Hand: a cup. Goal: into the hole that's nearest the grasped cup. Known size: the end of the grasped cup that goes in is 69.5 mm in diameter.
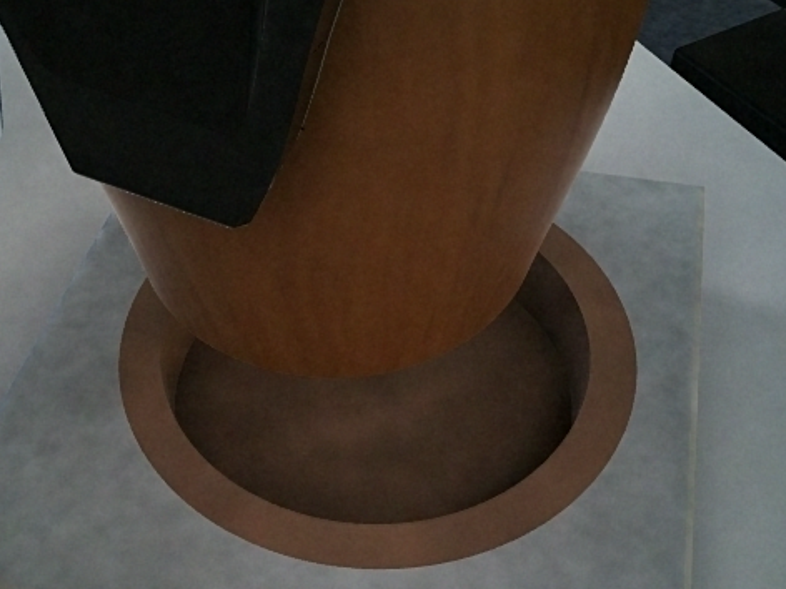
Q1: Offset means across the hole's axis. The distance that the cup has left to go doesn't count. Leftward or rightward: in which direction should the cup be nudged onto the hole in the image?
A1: Rightward
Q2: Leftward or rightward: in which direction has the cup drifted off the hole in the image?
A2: Leftward
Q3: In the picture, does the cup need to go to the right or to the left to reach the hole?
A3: It needs to go to the right.
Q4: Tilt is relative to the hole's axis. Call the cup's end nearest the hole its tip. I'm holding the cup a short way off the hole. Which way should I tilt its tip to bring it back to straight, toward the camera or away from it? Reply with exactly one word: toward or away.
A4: toward
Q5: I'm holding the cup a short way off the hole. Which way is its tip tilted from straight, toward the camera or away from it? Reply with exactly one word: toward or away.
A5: away
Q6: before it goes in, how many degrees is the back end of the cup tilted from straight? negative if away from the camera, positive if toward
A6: +1.6°
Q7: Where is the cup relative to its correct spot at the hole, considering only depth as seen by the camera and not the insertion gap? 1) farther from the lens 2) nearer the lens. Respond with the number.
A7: 1
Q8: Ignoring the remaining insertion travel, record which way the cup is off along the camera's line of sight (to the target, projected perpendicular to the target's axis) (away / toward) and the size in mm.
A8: Away, 12.3 mm
